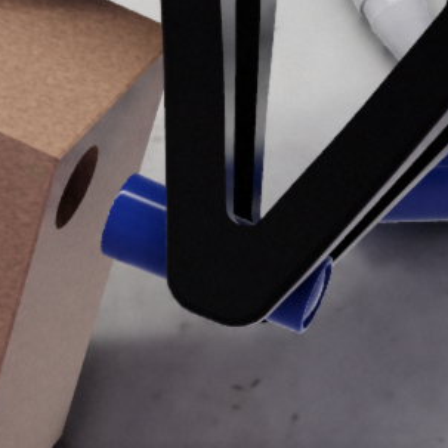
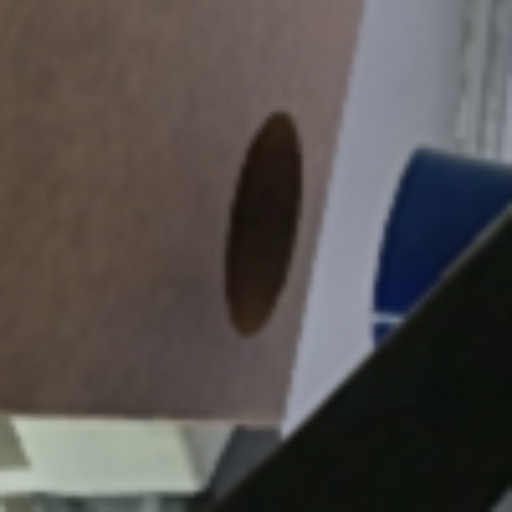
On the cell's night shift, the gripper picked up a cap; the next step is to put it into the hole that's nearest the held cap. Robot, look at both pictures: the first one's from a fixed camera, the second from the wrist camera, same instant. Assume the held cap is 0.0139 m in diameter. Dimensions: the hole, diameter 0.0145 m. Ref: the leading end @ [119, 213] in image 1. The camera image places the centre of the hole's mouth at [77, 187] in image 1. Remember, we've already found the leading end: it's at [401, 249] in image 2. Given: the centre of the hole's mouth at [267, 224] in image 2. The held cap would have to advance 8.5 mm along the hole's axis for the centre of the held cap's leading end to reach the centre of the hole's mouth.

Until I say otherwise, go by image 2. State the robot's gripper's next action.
Swing the cap's back end 3° up in the image, pivoting on its leading end. Shift the cap 1.8 mm towards the camera. Then push it straight in.

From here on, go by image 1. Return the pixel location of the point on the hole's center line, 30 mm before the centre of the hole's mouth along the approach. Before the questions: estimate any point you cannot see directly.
[246, 265]

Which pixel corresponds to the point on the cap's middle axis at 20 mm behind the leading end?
[234, 261]

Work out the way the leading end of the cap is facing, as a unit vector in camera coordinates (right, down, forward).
[-0.90, -0.36, 0.24]

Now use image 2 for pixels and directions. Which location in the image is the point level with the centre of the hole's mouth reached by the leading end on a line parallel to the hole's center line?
[274, 230]

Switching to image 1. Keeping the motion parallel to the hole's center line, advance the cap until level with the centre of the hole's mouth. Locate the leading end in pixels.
[72, 191]
